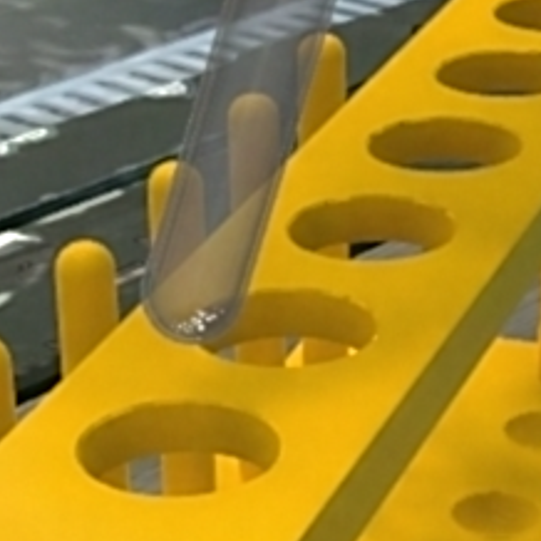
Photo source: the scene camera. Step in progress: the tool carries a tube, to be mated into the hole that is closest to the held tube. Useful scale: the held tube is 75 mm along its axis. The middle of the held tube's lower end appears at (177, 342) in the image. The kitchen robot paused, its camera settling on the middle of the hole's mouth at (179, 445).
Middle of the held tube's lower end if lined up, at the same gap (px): (176, 384)
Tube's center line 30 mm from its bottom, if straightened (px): (164, 79)
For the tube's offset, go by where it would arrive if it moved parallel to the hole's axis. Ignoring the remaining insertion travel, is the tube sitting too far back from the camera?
Yes.
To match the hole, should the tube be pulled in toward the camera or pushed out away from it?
Pulled in
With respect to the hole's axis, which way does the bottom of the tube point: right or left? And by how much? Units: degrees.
Left, 20 degrees
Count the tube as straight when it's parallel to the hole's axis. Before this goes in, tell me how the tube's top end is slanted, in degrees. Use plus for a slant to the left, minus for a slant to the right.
-20°
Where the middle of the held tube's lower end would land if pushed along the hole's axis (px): (180, 402)
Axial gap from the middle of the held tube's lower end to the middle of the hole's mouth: 7.3 mm
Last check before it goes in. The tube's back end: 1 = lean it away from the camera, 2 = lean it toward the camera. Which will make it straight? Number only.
2
